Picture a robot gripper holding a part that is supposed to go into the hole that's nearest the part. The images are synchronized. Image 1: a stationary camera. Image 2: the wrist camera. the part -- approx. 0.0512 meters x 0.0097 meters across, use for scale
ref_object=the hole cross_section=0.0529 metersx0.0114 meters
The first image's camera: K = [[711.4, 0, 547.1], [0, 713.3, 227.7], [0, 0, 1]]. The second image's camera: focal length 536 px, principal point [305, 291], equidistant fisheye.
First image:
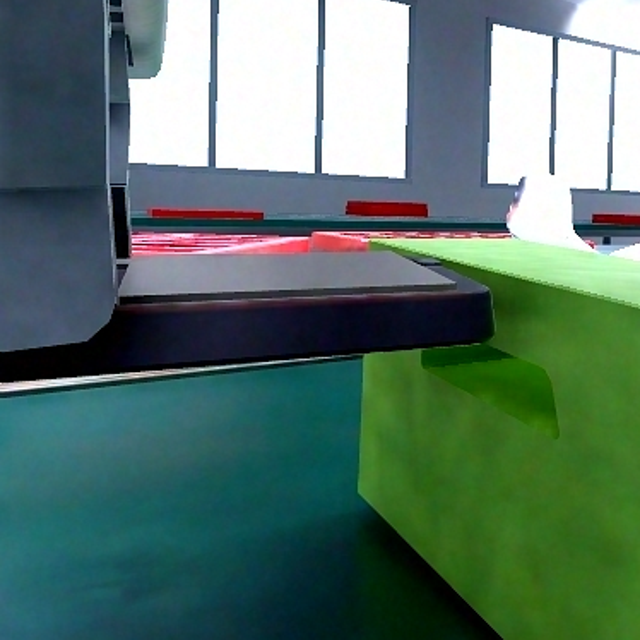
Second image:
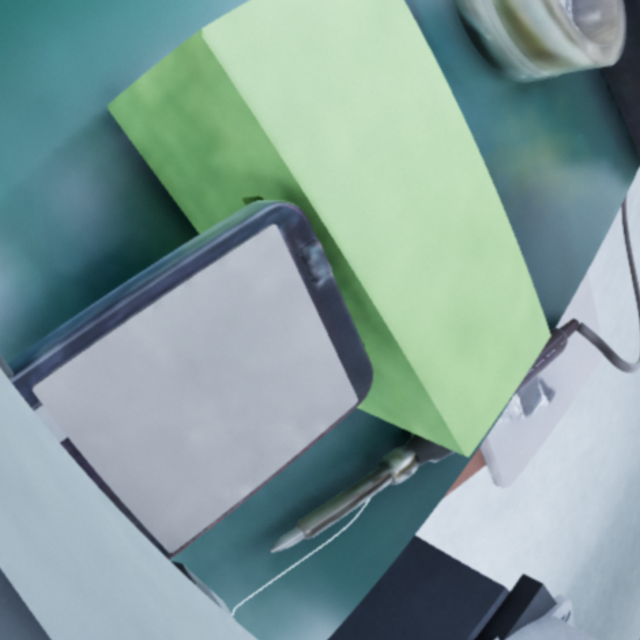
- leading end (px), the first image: [457, 290]

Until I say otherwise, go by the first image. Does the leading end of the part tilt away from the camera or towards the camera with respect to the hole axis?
towards

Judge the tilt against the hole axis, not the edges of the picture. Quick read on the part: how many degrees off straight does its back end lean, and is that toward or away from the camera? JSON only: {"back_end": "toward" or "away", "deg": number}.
{"back_end": "away", "deg": 9}
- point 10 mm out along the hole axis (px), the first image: [436, 376]
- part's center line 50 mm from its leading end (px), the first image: [175, 302]
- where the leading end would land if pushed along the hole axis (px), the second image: [349, 284]
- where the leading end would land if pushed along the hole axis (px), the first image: [476, 289]
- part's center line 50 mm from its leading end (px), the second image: [133, 450]
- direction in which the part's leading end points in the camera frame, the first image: [0.89, 0.00, 0.46]
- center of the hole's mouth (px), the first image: [481, 371]
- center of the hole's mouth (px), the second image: [314, 287]
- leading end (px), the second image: [335, 298]
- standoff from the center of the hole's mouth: 0.45 cm
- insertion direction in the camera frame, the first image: [0.80, 0.01, 0.59]

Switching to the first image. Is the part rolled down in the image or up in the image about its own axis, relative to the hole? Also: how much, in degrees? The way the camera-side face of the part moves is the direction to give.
down, 1°

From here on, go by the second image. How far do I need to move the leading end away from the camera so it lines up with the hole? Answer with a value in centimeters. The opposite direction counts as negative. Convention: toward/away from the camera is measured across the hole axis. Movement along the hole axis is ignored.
+1.55

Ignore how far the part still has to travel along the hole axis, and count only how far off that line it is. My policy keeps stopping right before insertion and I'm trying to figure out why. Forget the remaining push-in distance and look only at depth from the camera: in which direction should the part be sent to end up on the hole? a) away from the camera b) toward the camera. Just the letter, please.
a
